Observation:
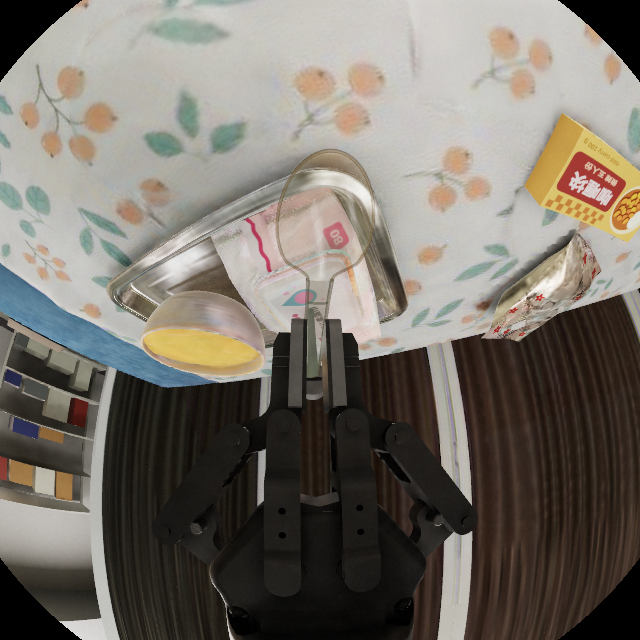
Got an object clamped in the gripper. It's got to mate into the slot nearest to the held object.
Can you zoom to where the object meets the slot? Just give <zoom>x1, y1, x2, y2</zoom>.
<zoom>250, 300, 350, 400</zoom>
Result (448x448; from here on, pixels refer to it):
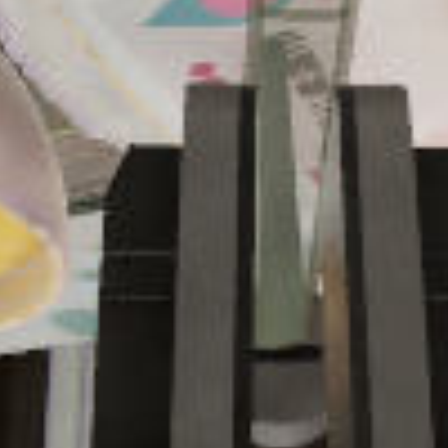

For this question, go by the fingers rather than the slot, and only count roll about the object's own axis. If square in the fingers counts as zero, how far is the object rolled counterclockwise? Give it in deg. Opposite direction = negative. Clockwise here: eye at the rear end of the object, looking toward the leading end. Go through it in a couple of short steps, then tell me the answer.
Across its leading end, its midline runs from (240, 345) to (297, 346)
Square in the fingers, that would run from (240, 346) to (297, 346)
So it's rolled about 0°
Final answer: 0

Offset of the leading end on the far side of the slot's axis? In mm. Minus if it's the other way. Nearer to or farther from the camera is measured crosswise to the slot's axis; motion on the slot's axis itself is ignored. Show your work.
Leading end at (268, 346), slot at (283, 353)
Gap along the axis ≈ 1.6 mm
Pushed straight in, it lands at (268, 349)
Its miss has a component of 1.8 px away from the camera
Scale that way ≈ 6.9 px/mm
Offset = 1.8 / 6.9 = 0.3 mm
Final answer: 0.3

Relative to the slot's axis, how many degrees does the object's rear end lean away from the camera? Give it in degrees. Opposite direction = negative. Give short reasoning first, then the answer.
If it were straight, the object would be seen about 17° from end-on
It's seen about 24° from end-on
Its rear end leans 24 - 17 = 7° away from the camera, so its leading end points toward the camera
Final answer: 7

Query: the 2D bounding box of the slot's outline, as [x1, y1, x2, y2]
[241, 343, 325, 362]

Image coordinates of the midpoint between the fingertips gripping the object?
(291, 187)

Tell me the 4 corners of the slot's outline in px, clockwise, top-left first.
(241, 345), (324, 343), (325, 360), (242, 362)

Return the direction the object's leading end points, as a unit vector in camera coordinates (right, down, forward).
[-0.07, 0.58, 0.81]

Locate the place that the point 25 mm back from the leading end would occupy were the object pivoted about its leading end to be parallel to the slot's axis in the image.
(274, 285)

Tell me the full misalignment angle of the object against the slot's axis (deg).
7
